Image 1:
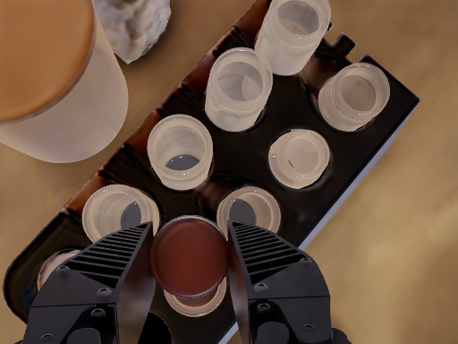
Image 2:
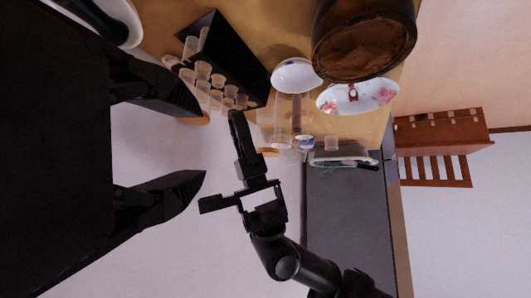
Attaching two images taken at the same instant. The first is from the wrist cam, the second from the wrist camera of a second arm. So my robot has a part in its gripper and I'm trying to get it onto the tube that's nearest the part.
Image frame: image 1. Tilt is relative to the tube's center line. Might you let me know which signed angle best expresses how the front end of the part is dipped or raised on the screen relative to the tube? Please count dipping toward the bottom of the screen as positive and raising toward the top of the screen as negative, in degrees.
-3.4°

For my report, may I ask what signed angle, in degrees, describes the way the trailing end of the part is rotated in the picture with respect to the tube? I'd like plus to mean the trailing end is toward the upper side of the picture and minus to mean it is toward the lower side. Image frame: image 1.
-3.4°

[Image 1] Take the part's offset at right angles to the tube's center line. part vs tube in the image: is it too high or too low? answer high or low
high

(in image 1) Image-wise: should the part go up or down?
Down

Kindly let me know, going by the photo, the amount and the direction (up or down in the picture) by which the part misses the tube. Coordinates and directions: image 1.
Up, 14 mm

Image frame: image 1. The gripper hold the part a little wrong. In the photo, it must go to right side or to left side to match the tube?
Right side

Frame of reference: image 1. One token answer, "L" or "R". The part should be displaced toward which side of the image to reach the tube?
R
